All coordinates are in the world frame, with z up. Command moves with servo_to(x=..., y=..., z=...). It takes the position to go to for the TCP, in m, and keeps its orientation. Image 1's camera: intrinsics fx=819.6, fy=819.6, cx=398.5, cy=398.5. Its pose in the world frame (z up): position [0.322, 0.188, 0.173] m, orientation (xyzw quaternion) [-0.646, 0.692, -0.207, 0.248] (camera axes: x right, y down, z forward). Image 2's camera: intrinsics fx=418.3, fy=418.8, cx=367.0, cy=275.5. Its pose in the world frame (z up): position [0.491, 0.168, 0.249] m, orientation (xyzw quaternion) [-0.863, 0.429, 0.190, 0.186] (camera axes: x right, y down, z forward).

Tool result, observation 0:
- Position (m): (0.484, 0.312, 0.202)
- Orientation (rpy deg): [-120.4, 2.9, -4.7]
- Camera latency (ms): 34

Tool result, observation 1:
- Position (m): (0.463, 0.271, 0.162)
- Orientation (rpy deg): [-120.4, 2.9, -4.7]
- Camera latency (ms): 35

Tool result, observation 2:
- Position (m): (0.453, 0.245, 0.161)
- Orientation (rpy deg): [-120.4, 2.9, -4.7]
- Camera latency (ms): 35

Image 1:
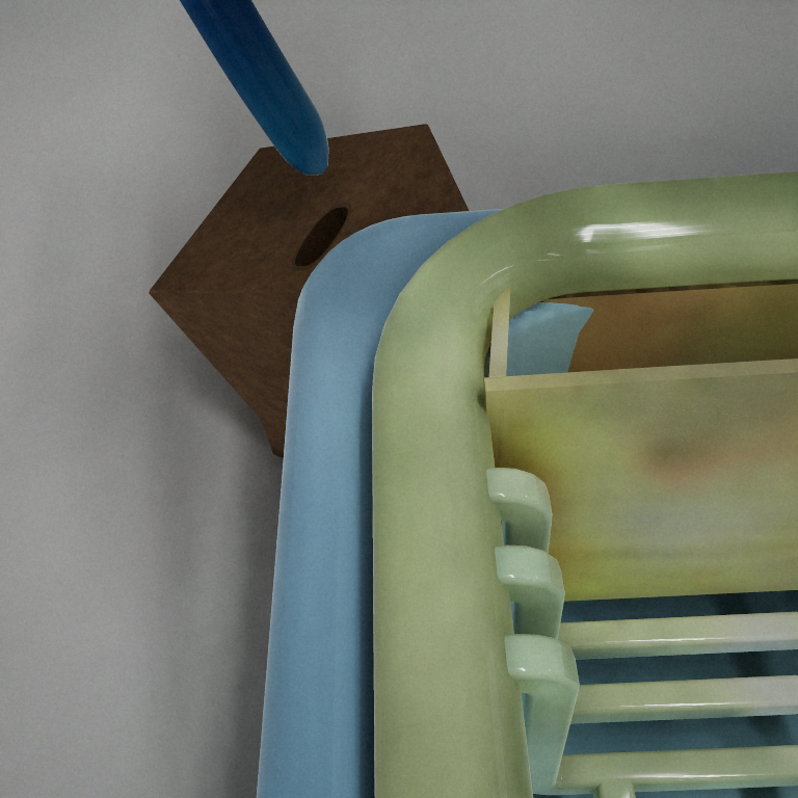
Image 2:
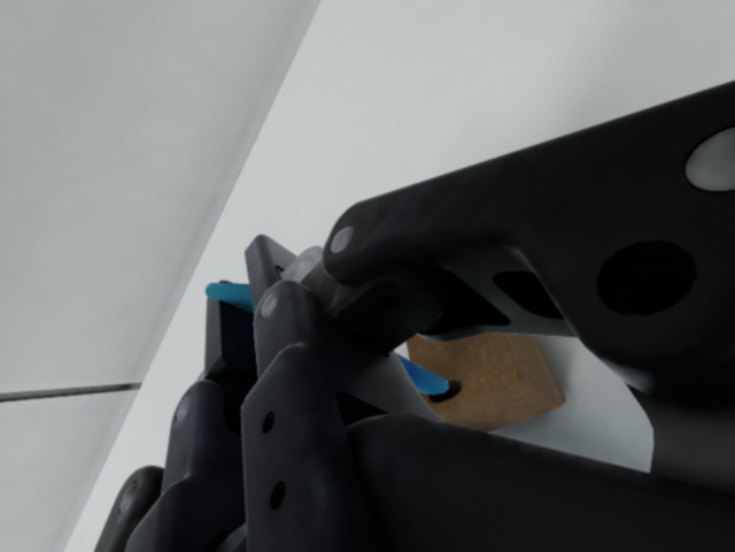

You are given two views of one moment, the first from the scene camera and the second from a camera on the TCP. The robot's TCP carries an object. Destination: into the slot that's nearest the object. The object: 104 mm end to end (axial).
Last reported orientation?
[-120.4, 2.9, -4.7]
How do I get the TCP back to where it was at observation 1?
servo_to(x=0.463, y=0.271, z=0.162)
